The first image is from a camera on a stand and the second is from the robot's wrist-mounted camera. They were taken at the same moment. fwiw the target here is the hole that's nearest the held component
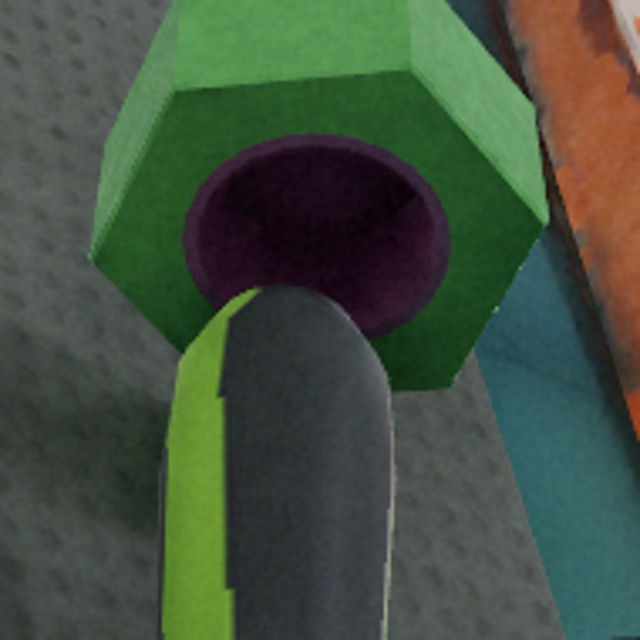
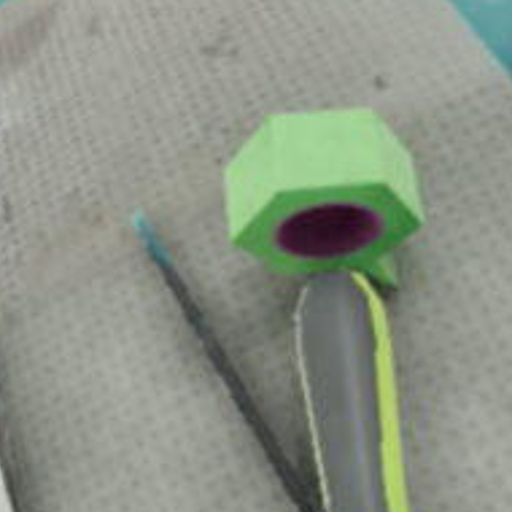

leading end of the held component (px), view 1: [283, 335]
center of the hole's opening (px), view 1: [316, 244]
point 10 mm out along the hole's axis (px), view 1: [315, 321]
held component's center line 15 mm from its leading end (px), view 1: [280, 466]
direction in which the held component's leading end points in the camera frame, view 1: [0.06, -0.47, 0.88]
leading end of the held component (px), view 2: [334, 280]
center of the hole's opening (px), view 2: [328, 232]
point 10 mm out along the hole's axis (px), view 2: [334, 276]
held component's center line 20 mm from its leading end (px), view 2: [348, 374]
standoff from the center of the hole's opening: 9.1 mm
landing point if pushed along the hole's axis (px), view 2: [328, 240]
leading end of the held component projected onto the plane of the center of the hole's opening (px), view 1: [284, 265]
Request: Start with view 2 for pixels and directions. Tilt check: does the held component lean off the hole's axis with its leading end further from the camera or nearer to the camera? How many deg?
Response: 0 deg
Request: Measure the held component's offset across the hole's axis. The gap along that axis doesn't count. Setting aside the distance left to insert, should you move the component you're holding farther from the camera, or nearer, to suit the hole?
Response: Nearer
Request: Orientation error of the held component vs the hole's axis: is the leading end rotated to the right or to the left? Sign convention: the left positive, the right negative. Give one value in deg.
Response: 0
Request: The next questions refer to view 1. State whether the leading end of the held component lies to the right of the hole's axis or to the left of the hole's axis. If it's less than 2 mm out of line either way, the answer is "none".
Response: left
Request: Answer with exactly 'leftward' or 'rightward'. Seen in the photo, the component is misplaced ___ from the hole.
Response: leftward
